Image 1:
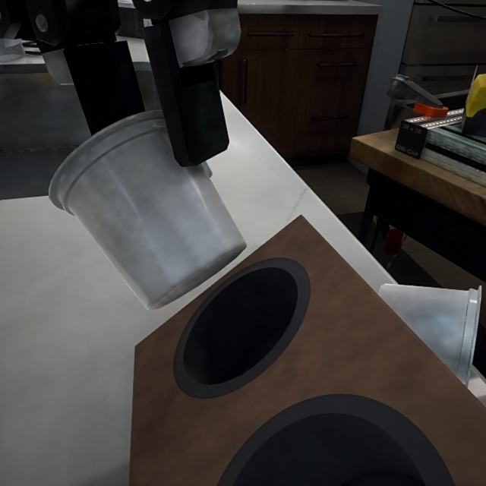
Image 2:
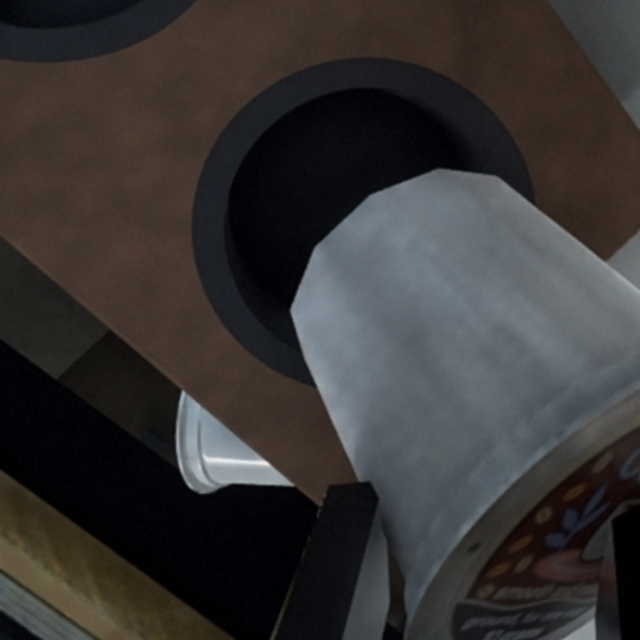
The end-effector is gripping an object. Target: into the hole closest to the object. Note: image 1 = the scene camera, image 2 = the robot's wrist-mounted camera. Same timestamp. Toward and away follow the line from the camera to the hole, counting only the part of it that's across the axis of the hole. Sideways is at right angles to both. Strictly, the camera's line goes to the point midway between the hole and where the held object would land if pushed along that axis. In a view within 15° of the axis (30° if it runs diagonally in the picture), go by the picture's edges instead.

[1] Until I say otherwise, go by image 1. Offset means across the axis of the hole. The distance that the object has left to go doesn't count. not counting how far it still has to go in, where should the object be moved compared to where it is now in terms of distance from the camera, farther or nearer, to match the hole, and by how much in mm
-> nearer, 4.2 mm
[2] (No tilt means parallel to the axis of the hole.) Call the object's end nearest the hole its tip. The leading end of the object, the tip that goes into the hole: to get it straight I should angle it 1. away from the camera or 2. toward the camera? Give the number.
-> 1
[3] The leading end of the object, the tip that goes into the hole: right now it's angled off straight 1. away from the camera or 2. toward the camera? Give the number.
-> 2
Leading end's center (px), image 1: x=200, y=278
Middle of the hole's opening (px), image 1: x=237, y=320
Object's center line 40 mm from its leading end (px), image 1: x=131, y=176
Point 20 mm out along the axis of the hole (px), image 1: x=197, y=281
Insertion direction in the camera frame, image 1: [0.60, 0.68, 0.43]
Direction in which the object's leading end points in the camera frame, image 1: [0.57, 0.81, -0.12]
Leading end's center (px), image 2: x=415, y=277
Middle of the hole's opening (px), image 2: x=376, y=232
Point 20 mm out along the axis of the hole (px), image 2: x=397, y=257
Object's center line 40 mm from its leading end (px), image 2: x=582, y=489
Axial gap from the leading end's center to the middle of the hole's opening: 18.2 mm
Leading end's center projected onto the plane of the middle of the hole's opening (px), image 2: x=394, y=252
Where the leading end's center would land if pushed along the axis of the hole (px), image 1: x=235, y=313
